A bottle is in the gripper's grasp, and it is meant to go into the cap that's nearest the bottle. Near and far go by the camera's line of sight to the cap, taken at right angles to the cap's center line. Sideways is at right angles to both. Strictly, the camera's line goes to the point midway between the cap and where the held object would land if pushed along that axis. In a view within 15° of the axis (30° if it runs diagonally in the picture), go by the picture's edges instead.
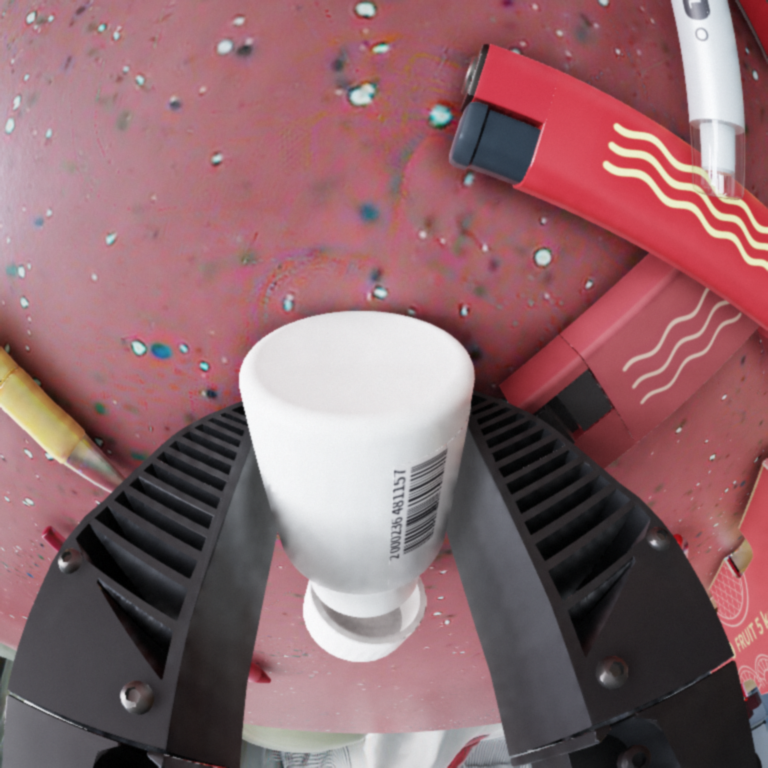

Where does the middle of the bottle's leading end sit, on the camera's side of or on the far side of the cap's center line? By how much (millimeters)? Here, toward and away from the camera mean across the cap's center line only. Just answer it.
1 mm to the far side

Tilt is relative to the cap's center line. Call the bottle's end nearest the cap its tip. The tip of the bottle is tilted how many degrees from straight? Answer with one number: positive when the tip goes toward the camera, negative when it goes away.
-7.5°

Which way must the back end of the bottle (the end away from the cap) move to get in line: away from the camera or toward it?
Away from the camera

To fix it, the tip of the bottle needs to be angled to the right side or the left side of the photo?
It needs to be angled to the left side.
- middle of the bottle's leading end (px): (364,568)
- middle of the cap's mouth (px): (369,590)
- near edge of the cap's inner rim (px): (347,631)
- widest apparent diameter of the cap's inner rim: 105 px
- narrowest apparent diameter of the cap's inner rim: 86 px
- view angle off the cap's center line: 32.1°
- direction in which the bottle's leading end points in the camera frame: [-0.01, 0.84, 0.54]
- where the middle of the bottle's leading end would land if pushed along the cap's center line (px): (357,582)
